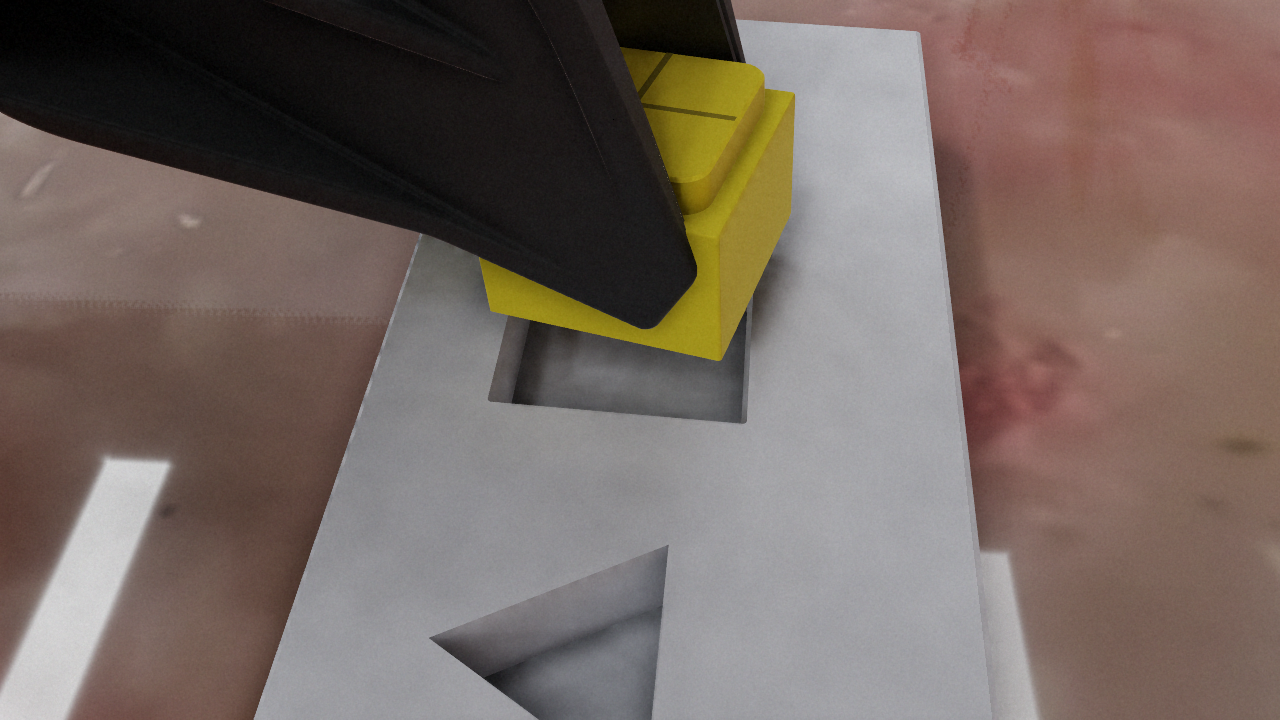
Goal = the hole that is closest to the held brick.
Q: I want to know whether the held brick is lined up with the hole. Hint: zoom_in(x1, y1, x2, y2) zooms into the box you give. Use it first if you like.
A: zoom_in(290, 40, 830, 580)
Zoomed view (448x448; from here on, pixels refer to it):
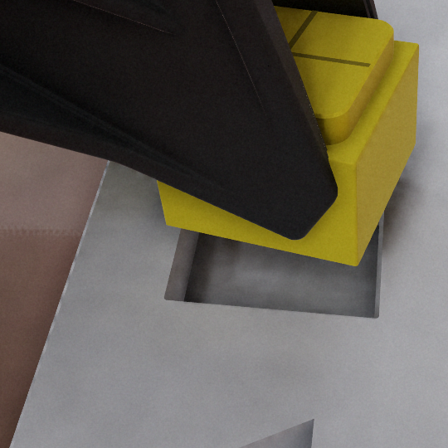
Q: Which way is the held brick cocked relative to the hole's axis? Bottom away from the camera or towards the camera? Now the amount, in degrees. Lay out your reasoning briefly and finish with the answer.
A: Bottom at (295, 182)
10 mm back along its center line: (291, 132)
If it were straight, that would be at (296, 136)
The difference has a component of 4.1 px away from the camera
At about 4.28 px/mm, that's 4.1 / 4.28 = 1.0 mm
Its back end leans asin(1.0 / 10) = 6° that way, so its bottom points towards the camera
Answer: 6° towards
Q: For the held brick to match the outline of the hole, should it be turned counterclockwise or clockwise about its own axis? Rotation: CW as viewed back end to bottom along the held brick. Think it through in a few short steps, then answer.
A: Across its bottom, its midline runs from (207, 165) to (389, 200)
Matched to the hole, that would run from (200, 181) to (393, 184)
So it's rolled about 15° clockwise
Answer: counterclockwise
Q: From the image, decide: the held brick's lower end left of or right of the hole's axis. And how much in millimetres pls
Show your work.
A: Bottom at (295, 182), hole at (282, 229)
Gap along the axis ≈ 6.5 mm
Pushed straight in, it lands at (294, 210)
Its miss has a component of 12.6 px right
Scale that way ≈ 5.97 px/mm
Offset = 12.6 / 5.97 = 2.1 mm
Answer: 2.1 mm right
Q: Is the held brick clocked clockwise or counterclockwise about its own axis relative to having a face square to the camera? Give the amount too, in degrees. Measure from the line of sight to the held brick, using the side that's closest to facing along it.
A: 24° clockwise
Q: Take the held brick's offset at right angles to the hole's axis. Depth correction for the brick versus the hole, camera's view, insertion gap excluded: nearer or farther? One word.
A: nearer
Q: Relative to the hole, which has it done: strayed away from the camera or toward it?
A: away
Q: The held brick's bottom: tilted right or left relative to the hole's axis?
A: right
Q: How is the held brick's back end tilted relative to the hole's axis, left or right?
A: left
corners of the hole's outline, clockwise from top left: (199, 154), (386, 168), (378, 318), (163, 299)
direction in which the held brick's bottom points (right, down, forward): [0.07, 0.72, 0.69]
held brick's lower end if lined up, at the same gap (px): (282, 202)
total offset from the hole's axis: 4.9 mm
